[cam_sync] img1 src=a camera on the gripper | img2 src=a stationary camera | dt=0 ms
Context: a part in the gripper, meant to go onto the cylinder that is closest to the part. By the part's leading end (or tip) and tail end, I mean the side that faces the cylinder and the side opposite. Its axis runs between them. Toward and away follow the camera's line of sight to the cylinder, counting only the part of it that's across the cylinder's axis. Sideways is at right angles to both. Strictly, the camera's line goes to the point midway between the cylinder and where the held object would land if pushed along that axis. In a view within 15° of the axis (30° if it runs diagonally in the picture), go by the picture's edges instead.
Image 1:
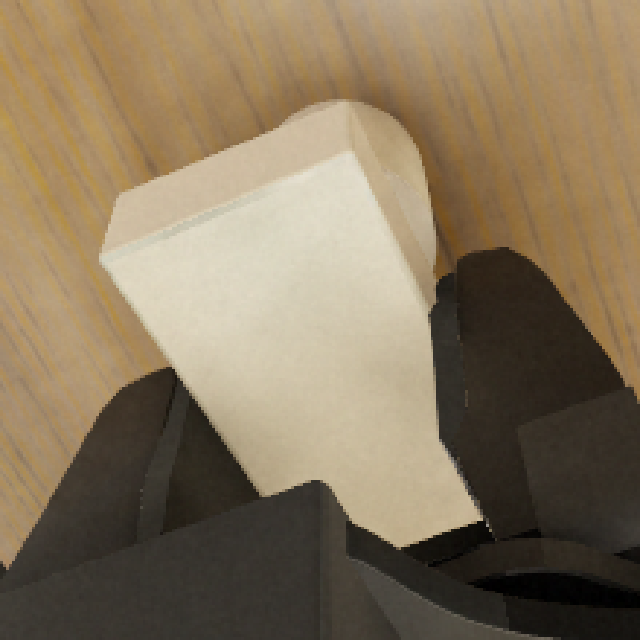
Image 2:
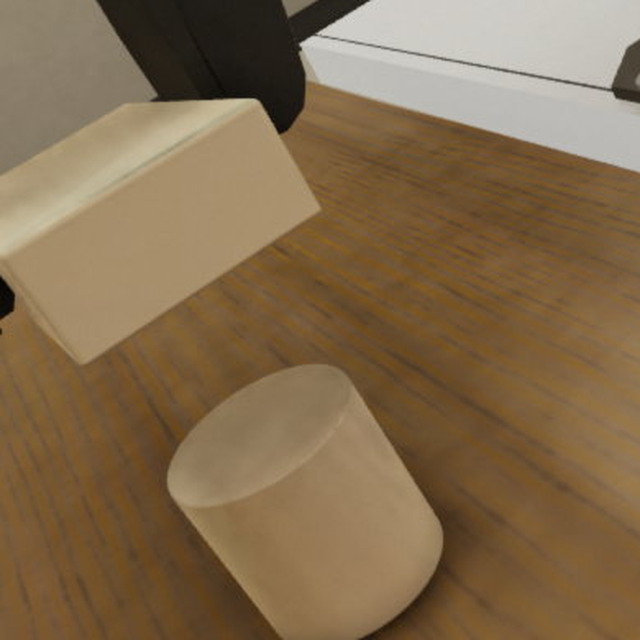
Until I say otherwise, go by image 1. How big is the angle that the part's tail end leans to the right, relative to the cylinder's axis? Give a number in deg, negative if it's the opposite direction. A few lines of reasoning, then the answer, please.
Leading end at (338, 339)
10 mm back along its center line: (340, 387)
If it were straight, that would be at (338, 380)
The difference has a component of 1.4 px to the right
At about 8.16 px/mm, that's 1.4 / 8.16 = 0.2 mm
Its tail end leans asin(0.2 / 10) = 1° that way, so its leading end points to the left
So: +1
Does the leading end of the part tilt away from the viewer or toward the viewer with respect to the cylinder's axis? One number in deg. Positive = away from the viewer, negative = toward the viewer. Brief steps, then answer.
Leading end at (338, 339)
10 mm back along its center line: (340, 387)
If it were straight, that would be at (338, 380)
The difference has a component of 6.6 px away from the viewer
At about 6.93 px/mm, that's 6.6 / 6.93 = 1.0 mm
Its tail end leans asin(1.0 / 10) = 6° that way, so its leading end points toward the viewer
So: -6
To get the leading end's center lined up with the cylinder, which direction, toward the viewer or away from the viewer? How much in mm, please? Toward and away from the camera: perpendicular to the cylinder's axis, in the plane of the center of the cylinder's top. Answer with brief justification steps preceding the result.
Image 1: leading end at (338, 339), cylinder at (344, 249)
Image 2: leading end at (142, 257), cylinder at (257, 430)
Let g be the gap along the axis, d the offset away from image 1's camera, and s the offset to the right in image 1
s ≈ -0.8 mm
In image 1 it looks 11.7 mm out along the axis: 0.43 g + 0.9 d + 0.01 s = 11.7
In image 2 it looks 26.4 mm out along the axis: 0.89 g + 0.43 d + 0.13 s = 26.4
Solving: g = 30.5 mm, d = -1.6 mm
So: away, 1.6 mm
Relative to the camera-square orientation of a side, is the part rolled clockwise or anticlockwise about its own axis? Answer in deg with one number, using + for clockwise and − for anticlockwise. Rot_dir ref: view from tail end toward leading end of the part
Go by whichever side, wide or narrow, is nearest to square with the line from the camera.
-23
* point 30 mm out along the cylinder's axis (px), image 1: (345, 348)
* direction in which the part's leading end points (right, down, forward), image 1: [-0.05, -0.52, 0.85]
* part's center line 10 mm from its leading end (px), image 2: (97, 190)
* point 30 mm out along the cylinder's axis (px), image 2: (139, 258)
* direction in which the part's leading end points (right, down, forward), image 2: [0.43, 0.81, 0.39]
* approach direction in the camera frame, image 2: [0.40, 0.78, 0.47]
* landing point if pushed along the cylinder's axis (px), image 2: (262, 433)
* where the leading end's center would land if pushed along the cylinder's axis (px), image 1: (338, 240)
